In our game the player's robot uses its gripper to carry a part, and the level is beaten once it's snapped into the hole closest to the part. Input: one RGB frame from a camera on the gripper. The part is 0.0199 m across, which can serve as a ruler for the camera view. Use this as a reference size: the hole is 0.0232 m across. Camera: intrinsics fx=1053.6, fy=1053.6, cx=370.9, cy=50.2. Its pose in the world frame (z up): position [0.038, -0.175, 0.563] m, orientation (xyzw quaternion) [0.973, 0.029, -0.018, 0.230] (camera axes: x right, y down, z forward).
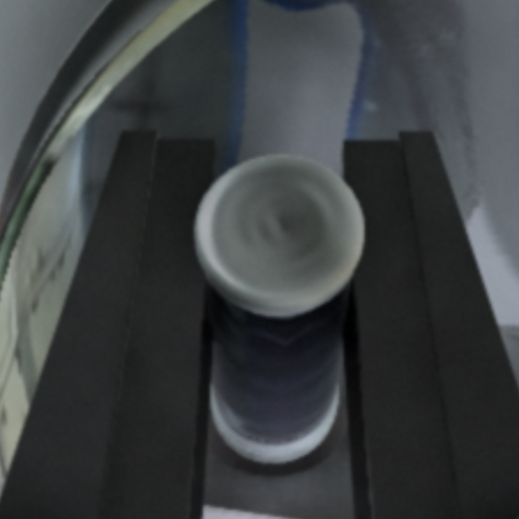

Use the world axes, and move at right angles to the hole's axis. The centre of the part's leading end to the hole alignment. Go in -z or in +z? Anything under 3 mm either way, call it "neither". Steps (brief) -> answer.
Move right ≈ 0.1 mm, along [0.99, 0.00, -0.12]
Move away from the camera ≈ 0.1 mm, along [-0.12, 0.00, -0.99]
z: 0.1 × -0.12 + 0.1 × -0.99 = -0.1 mm
Answer: neither

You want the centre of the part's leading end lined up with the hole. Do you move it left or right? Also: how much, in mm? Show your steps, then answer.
Leading end at [274, 399], hole at [275, 417]
Gap along the axis ≈ 4.1 mm
Pushed straight in, it lands at [274, 418]
Its miss has a component of 0.4 px left
Scale that way ≈ 6.27 px/mm
Offset = 0.4 / 6.27 = 0.1 mm
Answer: 0.1 mm right

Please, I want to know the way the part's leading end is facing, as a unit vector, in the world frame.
[-0.06, -0.90, -0.43]

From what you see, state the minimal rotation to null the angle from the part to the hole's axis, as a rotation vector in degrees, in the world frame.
[-26, 0, 4]

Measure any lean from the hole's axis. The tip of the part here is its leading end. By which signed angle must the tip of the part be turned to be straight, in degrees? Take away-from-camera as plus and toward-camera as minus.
-26°

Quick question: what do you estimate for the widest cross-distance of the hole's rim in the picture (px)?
146

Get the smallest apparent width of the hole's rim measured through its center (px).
110

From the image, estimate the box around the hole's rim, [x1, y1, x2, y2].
[201, 365, 347, 476]

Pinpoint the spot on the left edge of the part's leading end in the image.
[211, 400]

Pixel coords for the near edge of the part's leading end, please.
[274, 464]

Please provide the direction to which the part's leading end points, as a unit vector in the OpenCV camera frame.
[-0.08, 0.60, 0.79]

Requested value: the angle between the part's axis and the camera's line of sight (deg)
19

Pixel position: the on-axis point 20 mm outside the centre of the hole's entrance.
[276, 320]

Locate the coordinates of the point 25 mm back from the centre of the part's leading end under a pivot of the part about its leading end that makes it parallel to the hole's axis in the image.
[276, 273]

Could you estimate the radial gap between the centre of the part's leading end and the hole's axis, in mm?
0.1
